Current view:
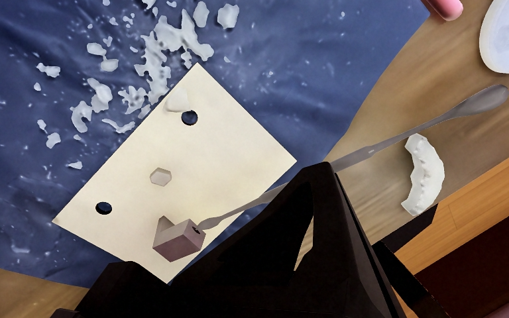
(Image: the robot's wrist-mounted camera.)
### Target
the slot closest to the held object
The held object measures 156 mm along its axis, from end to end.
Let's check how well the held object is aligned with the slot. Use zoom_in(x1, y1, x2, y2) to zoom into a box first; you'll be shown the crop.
zoom_in(130, 160, 230, 260)
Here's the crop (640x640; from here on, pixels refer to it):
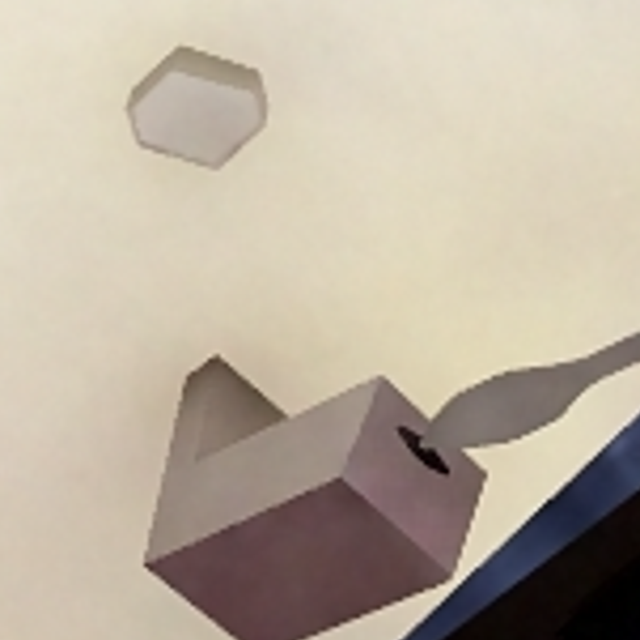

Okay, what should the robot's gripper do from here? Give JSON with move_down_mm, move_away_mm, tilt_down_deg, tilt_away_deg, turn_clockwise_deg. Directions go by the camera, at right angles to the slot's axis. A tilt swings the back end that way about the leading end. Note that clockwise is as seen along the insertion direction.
{"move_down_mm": 0.5, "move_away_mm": 9.4, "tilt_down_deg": 0, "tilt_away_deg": 1, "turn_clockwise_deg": 0}

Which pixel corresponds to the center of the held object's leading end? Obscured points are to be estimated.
(420, 446)

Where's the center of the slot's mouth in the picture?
(423, 450)

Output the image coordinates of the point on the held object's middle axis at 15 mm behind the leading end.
(540, 391)

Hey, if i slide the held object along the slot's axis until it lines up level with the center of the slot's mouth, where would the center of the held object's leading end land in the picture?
(360, 473)
